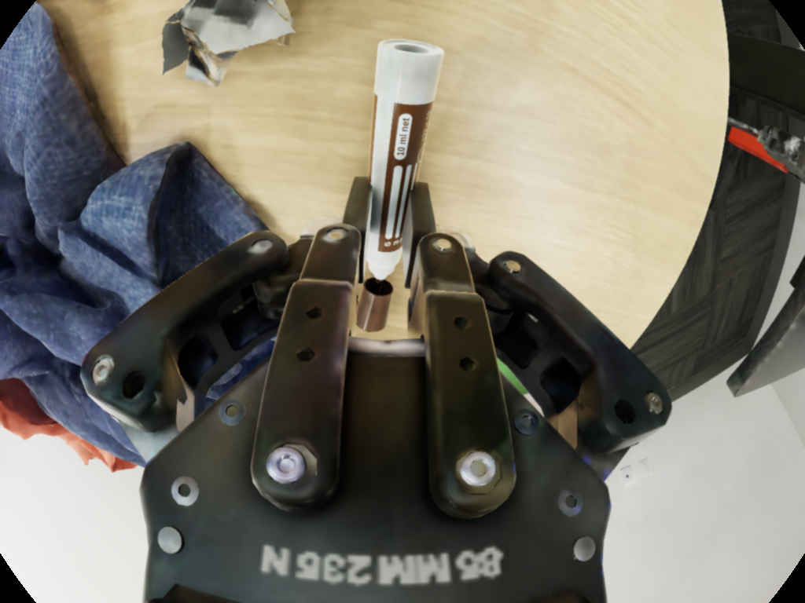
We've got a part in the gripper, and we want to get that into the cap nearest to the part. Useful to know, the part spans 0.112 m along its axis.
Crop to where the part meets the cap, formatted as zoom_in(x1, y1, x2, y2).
zoom_in(340, 230, 450, 340)
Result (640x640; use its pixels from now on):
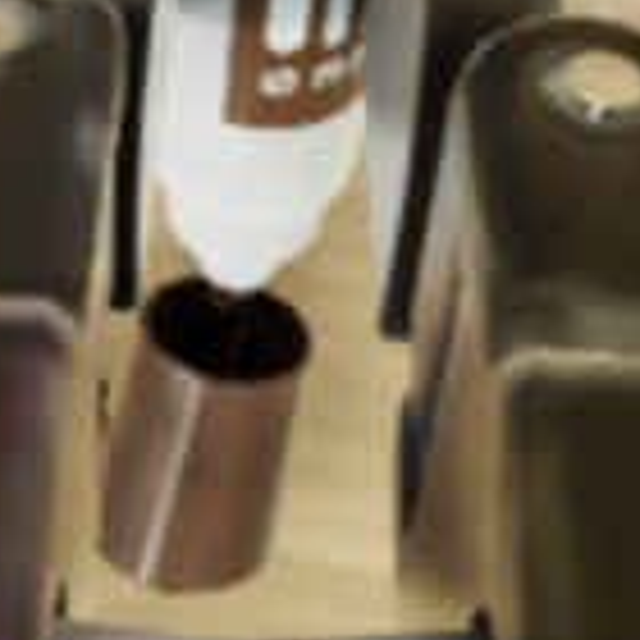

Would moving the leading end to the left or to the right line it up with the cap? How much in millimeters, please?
0.2 mm left

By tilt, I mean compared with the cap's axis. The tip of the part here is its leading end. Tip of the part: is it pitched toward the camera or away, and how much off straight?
Away, 18.5°

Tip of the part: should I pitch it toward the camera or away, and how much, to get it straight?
Toward, 18.5°

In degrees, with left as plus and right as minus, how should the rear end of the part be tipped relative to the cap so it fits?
-4.8°

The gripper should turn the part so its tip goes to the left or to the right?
So the tip goes to the left.

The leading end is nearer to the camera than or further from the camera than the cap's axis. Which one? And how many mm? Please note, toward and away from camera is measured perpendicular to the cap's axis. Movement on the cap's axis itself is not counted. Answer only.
3.0 mm further

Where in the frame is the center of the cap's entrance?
(226, 328)

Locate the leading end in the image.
(236, 301)

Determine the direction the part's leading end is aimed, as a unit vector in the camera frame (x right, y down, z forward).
[-0.12, 0.53, 0.84]

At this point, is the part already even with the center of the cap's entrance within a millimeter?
yes

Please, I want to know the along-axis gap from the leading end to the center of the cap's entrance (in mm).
0.9

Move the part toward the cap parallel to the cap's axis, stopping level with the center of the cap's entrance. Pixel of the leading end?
(234, 308)
